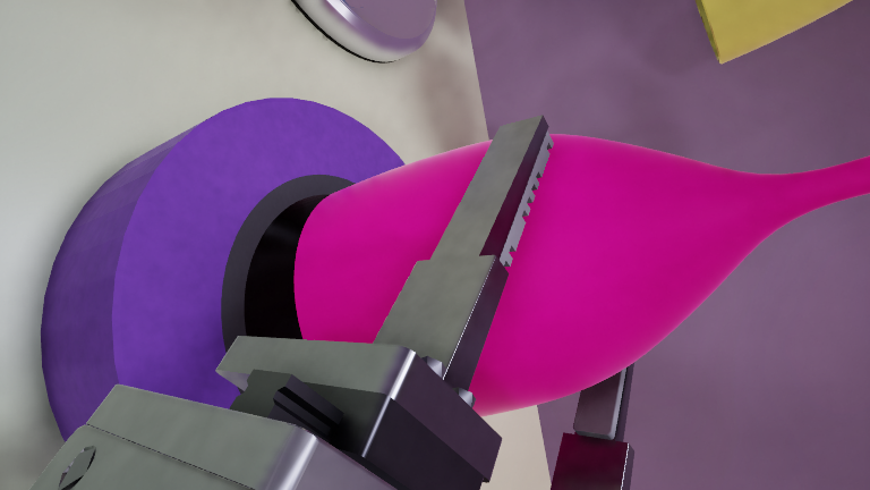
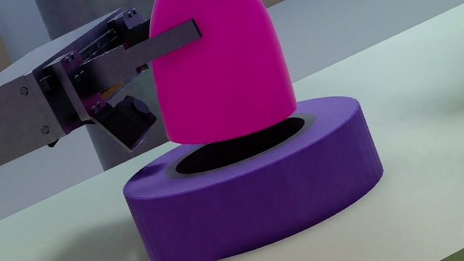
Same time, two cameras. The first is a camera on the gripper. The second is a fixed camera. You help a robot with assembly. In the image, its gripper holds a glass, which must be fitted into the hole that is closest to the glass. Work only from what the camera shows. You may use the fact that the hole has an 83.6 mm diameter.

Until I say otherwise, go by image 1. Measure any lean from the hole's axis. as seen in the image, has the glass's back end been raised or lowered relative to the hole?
it's been raised.
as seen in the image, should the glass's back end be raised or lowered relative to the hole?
it should be lowered.
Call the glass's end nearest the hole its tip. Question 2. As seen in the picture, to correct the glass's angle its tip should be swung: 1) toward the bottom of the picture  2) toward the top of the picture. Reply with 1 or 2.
2
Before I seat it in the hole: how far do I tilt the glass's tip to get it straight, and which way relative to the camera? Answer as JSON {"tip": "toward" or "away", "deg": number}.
{"tip": "away", "deg": 5}
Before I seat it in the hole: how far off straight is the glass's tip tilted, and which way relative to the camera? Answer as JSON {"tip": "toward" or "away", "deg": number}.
{"tip": "toward", "deg": 5}
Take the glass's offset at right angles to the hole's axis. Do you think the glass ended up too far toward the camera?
No
